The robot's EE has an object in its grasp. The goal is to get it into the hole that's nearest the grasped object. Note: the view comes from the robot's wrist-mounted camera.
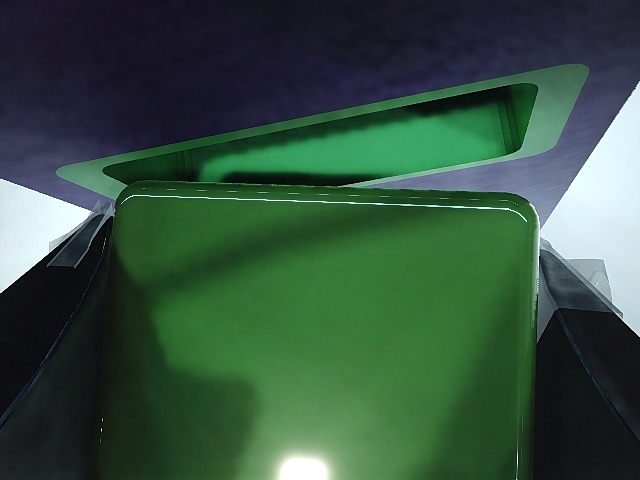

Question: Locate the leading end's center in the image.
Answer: [330, 201]
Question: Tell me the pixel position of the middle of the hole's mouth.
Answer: [326, 160]
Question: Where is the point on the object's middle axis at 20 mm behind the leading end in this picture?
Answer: [318, 375]
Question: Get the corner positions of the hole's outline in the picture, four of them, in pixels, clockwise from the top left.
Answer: [92, 168], [541, 78], [519, 153], [186, 213]
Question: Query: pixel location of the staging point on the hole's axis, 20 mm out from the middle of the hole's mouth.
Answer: [348, 331]
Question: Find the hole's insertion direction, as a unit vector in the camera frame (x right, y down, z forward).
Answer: [-0.12, -0.97, 0.19]
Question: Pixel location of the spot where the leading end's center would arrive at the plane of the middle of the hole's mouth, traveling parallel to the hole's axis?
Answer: [325, 161]
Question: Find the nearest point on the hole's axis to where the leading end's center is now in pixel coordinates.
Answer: [331, 199]
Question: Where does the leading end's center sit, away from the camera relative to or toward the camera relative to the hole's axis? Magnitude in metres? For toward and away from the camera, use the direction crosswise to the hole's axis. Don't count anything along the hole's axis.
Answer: Away, 0.0005 m
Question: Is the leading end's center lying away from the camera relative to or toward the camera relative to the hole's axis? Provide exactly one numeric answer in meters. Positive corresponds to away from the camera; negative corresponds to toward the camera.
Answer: 0.0005
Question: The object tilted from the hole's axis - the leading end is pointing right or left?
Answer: Right
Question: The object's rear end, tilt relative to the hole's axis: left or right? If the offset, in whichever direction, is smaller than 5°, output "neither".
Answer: Left
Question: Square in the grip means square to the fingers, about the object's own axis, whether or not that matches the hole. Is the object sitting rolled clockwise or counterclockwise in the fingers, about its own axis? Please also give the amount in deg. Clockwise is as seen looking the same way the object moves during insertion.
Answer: Counterclockwise, 13°
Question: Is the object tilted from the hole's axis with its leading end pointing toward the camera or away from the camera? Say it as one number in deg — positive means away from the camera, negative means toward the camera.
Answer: -4
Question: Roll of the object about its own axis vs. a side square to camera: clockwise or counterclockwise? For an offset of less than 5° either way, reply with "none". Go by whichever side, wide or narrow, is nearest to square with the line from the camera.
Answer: Counterclockwise
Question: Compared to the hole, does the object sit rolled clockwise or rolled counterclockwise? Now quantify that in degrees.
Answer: Clockwise, 4°
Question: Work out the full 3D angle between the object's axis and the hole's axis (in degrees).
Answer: 12°
